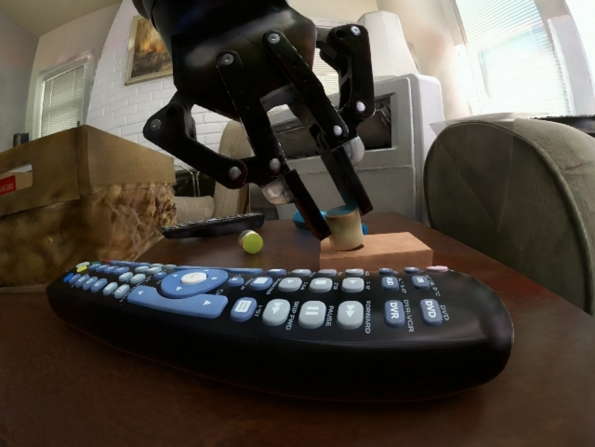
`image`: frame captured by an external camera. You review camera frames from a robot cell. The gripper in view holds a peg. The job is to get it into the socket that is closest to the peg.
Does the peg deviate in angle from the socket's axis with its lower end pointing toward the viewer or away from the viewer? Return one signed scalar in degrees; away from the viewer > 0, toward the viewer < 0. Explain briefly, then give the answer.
If it were straight, the peg would be seen about 75° from end-on
It's seen about 66° from end-on
Its top leans 75 - 66 = 9° toward the viewer, so its lower end points away from the viewer
Answer: 9
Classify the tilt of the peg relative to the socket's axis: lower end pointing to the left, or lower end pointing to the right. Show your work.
Lower end at (347, 243)
10 mm back along its center line: (344, 226)
If it were straight, that would be at (346, 225)
The difference has a component of 2.6 px to the left
At about 1.88 px/mm, that's 2.6 / 1.88 = 1.4 mm
Its top leans asin(1.4 / 10) = 8° that way, so its lower end points to the right
Answer: right
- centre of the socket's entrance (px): (347, 246)
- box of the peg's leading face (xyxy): [331, 236, 364, 251]
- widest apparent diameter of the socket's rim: 34 px
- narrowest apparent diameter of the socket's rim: 9 px
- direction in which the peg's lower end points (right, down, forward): [0.25, 0.92, 0.29]
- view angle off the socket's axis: 74 degrees
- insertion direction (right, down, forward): [0.09, 0.98, 0.17]
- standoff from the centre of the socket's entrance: 2.7 mm
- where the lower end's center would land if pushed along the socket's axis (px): (347, 248)
